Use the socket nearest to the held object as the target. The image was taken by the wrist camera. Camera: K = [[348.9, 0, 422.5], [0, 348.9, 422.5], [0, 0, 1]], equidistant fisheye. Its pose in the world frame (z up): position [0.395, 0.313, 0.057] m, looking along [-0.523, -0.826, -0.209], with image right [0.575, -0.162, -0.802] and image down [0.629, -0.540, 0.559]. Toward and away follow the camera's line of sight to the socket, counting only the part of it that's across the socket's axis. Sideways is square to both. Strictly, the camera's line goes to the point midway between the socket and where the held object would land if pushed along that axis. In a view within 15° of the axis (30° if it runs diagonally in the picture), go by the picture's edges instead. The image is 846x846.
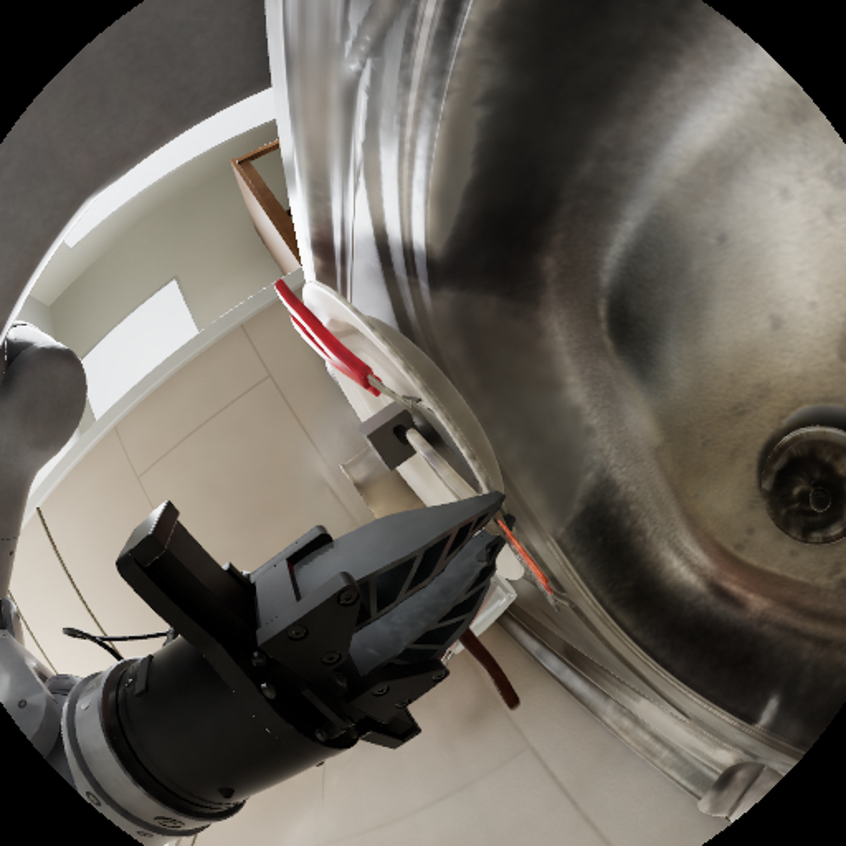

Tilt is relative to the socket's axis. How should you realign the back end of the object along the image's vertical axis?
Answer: Tilt it up
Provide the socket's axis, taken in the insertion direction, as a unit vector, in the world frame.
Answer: [-0.77, -0.63, 0.00]
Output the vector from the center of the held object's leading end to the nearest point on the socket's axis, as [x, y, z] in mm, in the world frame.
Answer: [0.6, -0.7, 1.8]
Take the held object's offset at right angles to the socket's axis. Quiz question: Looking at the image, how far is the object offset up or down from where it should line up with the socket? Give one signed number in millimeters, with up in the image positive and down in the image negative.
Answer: +2.0 mm
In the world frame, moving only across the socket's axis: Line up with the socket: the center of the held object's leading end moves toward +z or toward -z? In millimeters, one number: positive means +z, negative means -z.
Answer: 1.8
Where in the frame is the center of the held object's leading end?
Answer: (413, 437)
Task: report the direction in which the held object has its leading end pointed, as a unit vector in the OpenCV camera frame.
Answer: [-0.29, -0.28, 0.91]
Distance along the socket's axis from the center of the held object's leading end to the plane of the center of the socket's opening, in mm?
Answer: Can't tell exactly at this size: about 16 to 40 mm. A closer look would settle it.
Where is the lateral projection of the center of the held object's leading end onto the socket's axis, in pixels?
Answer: (412, 440)
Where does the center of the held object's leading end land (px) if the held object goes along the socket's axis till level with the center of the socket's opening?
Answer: (404, 432)
